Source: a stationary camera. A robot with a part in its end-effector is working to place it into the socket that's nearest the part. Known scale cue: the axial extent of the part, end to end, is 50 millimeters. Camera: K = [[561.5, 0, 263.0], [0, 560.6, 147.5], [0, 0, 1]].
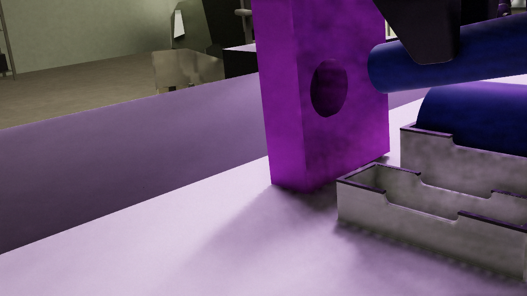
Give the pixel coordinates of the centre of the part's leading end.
[381, 69]
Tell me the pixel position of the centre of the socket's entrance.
[329, 88]
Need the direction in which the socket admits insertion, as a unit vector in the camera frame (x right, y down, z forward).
[-0.68, -0.16, 0.71]
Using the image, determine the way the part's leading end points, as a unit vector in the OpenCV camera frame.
[-0.65, 0.04, 0.76]
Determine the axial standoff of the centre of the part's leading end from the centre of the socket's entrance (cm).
2.01 cm
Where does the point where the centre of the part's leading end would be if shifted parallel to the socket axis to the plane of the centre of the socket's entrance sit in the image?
[329, 65]
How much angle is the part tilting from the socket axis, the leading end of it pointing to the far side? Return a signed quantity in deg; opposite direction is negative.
3
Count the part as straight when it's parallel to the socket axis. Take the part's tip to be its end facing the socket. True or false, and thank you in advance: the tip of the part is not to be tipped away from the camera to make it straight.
True
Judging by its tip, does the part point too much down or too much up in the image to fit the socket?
down
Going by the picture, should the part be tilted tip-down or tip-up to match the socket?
tip-up
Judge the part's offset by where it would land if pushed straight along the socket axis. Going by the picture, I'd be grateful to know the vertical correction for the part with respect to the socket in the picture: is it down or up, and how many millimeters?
Down, 7.4 mm
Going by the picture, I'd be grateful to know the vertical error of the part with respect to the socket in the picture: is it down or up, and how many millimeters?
Up, 7.4 mm
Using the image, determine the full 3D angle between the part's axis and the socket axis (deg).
12°
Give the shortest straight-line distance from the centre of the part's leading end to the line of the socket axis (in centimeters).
0.75 cm
